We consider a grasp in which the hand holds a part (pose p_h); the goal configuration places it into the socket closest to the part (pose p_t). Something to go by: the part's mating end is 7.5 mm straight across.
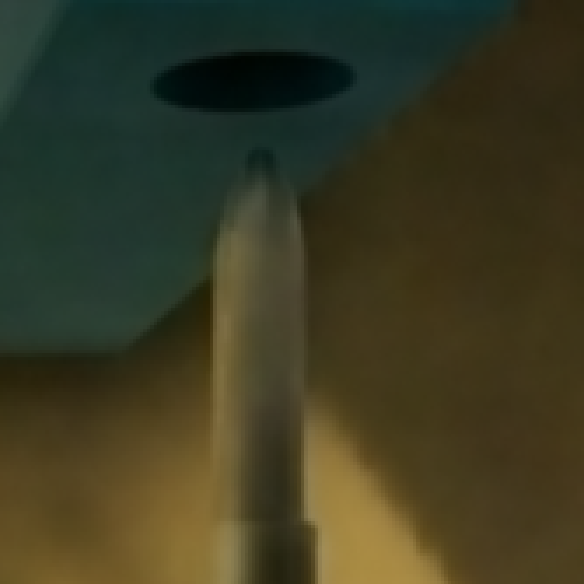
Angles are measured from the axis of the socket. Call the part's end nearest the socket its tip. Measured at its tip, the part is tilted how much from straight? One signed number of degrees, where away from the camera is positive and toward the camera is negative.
-4.2°
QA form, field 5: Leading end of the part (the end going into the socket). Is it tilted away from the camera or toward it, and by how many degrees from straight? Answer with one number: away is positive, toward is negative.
-4.2°
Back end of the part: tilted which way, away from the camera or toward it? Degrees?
Away from the camera, 4.2°
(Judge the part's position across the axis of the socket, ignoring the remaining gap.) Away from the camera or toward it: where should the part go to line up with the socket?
Toward it
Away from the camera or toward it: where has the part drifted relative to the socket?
Away from it
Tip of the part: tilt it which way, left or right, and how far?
3.9° to the left
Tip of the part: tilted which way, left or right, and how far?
3.9° to the right
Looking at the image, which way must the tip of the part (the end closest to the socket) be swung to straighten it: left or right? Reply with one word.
left
